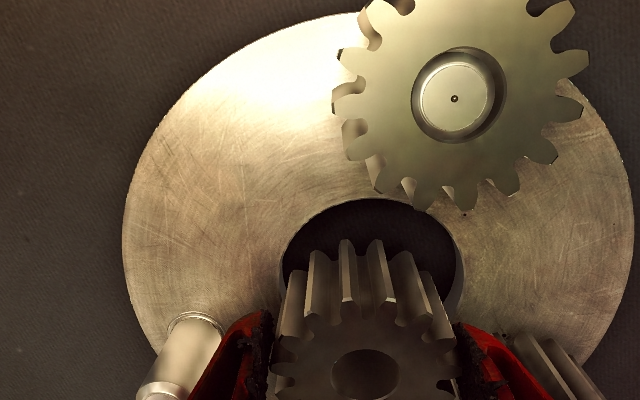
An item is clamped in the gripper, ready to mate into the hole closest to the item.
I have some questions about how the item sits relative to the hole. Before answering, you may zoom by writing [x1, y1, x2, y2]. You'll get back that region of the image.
[230, 70, 560, 400]
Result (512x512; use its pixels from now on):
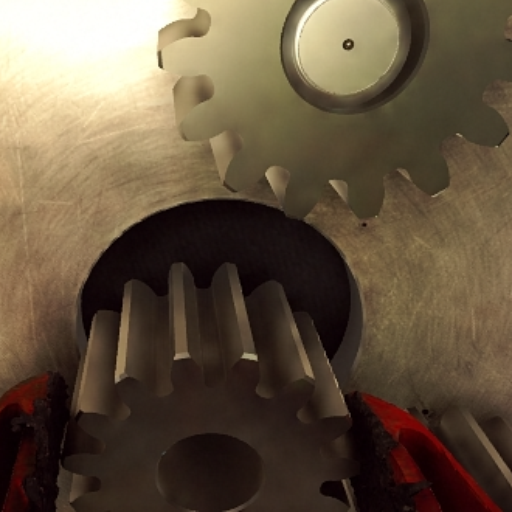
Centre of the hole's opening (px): (218, 333)
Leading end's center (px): (200, 364)
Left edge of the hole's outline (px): (77, 349)
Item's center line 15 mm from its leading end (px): (205, 424)
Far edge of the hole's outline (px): (231, 447)
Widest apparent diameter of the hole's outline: 287 px
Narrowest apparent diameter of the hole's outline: 244 px
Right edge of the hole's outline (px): (364, 318)
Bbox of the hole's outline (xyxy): [76, 201, 362, 447]
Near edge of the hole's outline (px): (202, 200)
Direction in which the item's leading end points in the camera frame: [0.03, -0.39, 0.92]
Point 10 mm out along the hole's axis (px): (223, 368)
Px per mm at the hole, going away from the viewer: 4.8
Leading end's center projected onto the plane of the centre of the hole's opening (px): (199, 360)
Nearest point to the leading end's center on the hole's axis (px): (218, 337)
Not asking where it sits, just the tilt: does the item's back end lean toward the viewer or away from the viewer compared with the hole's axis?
Away
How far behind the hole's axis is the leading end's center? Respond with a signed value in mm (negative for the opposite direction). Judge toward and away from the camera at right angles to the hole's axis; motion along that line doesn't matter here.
5
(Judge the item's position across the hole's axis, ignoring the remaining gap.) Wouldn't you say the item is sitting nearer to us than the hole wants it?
No
